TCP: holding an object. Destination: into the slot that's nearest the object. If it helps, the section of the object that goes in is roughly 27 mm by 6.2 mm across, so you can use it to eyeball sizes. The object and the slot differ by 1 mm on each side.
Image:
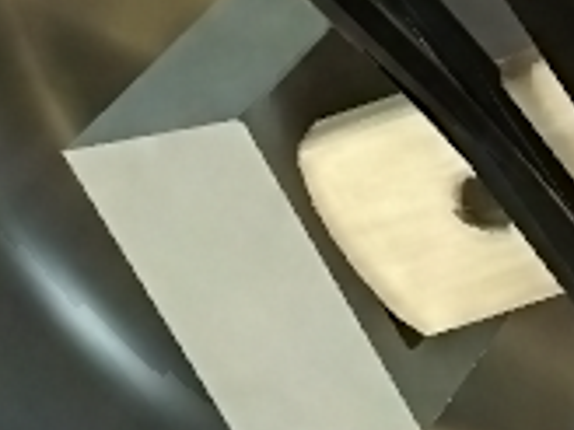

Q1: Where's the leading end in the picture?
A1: [348, 237]
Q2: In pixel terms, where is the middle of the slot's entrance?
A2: [371, 232]
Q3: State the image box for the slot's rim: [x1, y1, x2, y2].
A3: [293, 107, 444, 355]
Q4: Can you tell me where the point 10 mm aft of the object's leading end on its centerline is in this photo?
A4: [415, 213]
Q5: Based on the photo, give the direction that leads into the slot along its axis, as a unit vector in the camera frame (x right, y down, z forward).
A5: [-0.81, 0.20, 0.55]
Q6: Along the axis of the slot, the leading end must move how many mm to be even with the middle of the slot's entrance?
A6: 0.6 mm
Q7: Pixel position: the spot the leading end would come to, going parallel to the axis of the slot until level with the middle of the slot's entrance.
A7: [344, 237]
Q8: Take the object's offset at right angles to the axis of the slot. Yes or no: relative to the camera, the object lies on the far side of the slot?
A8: No
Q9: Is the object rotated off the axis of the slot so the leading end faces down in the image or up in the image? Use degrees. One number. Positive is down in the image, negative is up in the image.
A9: 9
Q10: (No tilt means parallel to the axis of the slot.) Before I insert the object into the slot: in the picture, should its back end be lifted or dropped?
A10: Dropped
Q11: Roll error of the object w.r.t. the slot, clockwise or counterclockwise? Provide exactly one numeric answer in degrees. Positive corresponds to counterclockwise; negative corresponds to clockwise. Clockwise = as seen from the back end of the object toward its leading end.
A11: -1
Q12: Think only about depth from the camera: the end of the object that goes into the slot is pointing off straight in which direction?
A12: Toward the camera
